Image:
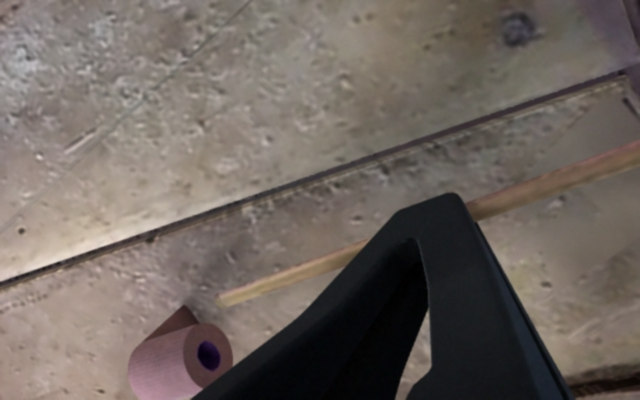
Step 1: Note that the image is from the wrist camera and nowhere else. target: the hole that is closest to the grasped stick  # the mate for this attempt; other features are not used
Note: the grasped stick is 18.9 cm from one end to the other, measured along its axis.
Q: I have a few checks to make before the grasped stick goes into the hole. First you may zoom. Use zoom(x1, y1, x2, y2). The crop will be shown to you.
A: zoom(160, 220, 340, 400)
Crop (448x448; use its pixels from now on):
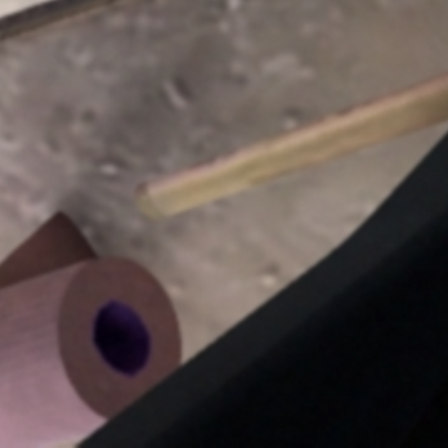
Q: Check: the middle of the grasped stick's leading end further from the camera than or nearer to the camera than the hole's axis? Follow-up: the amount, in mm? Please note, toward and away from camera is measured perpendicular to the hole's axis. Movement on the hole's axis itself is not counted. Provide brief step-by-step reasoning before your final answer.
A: Leading end at [149, 201], hole at [122, 338]
Gap along the axis ≈ 1.1 mm
Pushed straight in, it lands at [141, 203]
Its miss has a component of 56.1 px further from the camera
Scale that way ≈ 7.23 px/mm
Offset = 56.1 / 7.23 = 7.8 mm
Final answer: Further, 7.8 mm
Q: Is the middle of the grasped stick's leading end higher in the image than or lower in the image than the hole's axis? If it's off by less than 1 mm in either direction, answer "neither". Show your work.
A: Leading end at [149, 201], hole at [122, 338]
Gap along the axis ≈ 1.1 mm
Pushed straight in, it lands at [141, 203]
Its miss has a component of 122.1 px toward the top of the picture
Scale that way ≈ 10.07 px/mm
Offset = 122.1 / 10.07 = 12.1 mm
Final answer: Higher
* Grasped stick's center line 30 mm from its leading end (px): [375, 121]
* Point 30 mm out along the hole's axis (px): [357, 270]
